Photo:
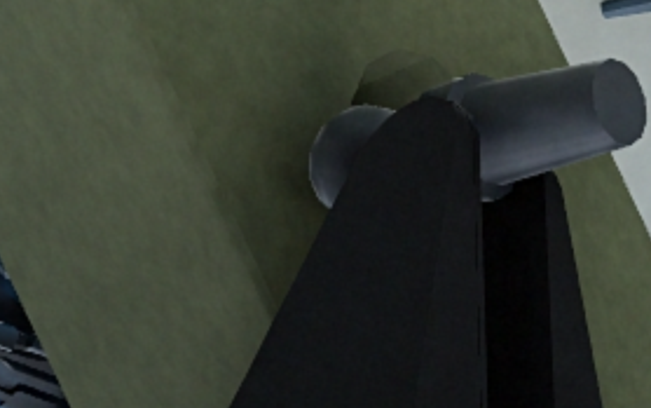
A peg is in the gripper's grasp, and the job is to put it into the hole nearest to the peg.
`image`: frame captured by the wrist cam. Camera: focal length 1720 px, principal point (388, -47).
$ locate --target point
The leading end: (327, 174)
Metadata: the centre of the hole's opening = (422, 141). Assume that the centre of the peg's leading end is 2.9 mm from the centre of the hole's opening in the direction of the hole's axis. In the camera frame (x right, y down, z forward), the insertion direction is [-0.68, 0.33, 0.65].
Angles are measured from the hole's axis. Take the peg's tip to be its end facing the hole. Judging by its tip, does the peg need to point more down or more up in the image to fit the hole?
down

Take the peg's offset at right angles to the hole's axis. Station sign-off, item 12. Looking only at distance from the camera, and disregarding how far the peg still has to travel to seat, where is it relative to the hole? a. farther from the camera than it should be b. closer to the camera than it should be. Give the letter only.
b

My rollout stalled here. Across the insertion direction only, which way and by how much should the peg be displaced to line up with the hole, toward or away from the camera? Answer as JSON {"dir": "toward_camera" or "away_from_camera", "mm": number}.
{"dir": "away_from_camera", "mm": 12.7}
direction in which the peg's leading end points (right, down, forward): [-0.71, 0.25, 0.66]
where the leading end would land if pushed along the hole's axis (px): (296, 186)
